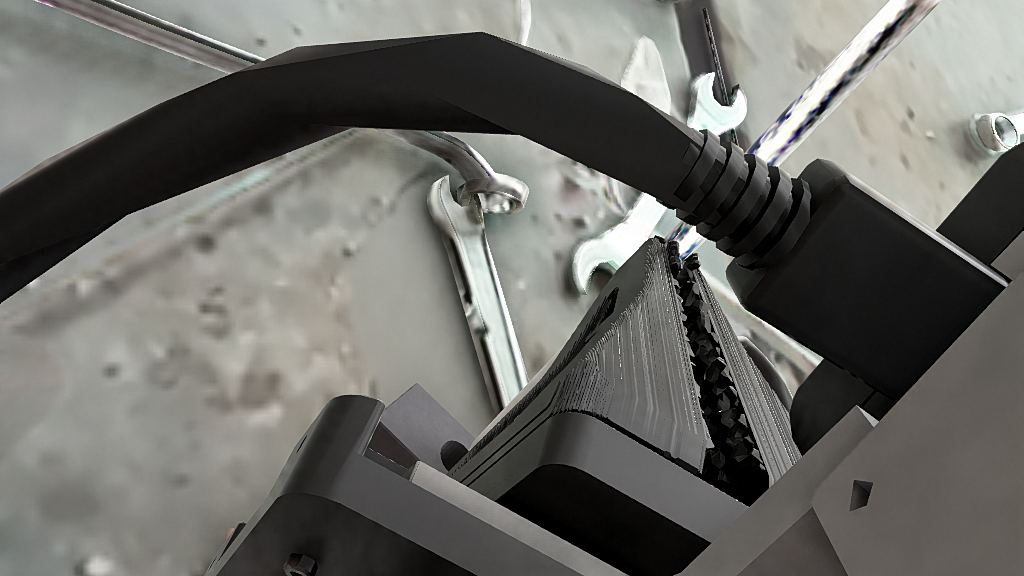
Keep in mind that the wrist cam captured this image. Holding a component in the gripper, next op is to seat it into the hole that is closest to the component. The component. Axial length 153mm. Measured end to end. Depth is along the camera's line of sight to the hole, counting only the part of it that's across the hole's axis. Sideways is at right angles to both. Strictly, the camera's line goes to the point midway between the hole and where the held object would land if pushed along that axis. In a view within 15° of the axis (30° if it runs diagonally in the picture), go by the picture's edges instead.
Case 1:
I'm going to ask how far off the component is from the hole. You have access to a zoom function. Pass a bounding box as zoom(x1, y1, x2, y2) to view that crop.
zoom(400, 420, 510, 530)
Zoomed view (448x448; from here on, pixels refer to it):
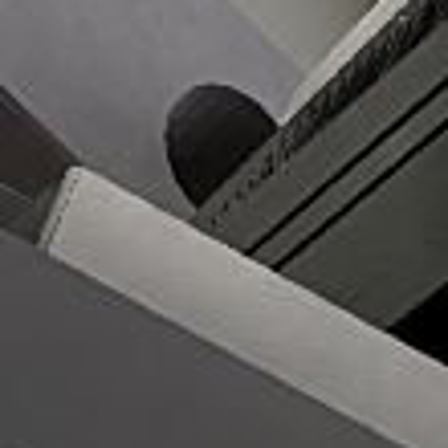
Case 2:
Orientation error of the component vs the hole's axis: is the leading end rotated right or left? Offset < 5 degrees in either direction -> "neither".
neither
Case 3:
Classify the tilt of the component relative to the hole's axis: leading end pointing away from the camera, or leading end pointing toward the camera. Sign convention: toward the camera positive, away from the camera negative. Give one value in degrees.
-20
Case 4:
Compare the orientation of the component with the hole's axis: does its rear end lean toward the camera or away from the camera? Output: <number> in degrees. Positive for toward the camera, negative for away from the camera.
20
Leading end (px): (328, 126)
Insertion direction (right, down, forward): [-0.65, 0.71, 0.28]
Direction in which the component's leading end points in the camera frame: [-0.51, 0.62, 0.60]
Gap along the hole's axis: 6.6 mm
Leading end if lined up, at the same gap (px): (293, 93)
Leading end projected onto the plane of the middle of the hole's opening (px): (265, 190)
